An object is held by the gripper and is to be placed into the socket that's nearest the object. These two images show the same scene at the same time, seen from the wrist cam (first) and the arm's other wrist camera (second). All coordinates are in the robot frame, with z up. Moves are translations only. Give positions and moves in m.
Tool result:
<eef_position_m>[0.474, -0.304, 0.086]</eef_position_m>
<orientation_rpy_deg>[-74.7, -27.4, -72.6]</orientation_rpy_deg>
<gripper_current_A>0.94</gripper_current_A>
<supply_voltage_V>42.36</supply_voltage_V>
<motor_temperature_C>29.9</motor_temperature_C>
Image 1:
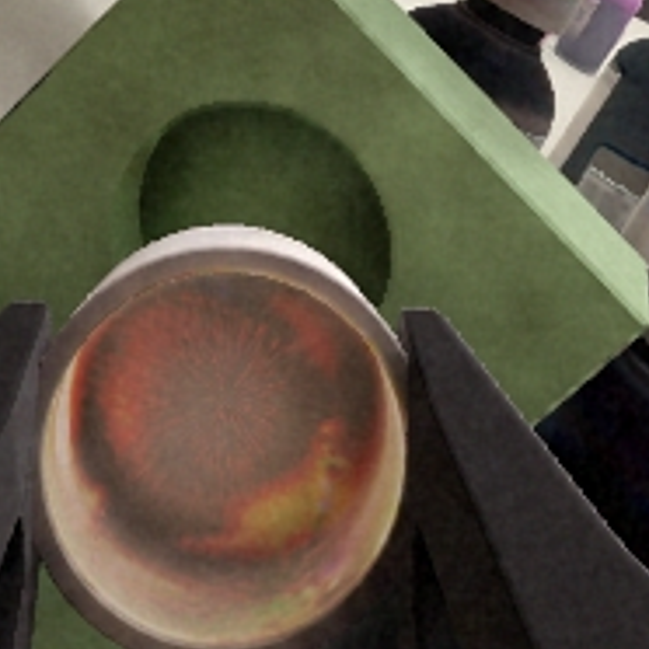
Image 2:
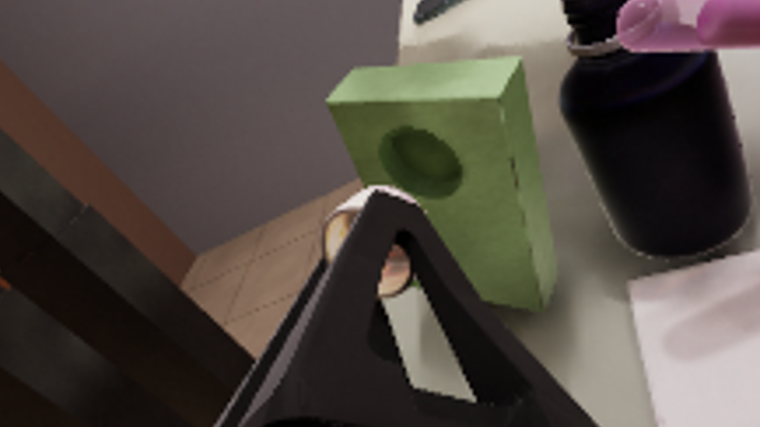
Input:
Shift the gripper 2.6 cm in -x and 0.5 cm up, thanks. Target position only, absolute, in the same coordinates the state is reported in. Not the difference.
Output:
[0.448, -0.304, 0.091]
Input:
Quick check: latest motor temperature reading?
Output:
29.9 C
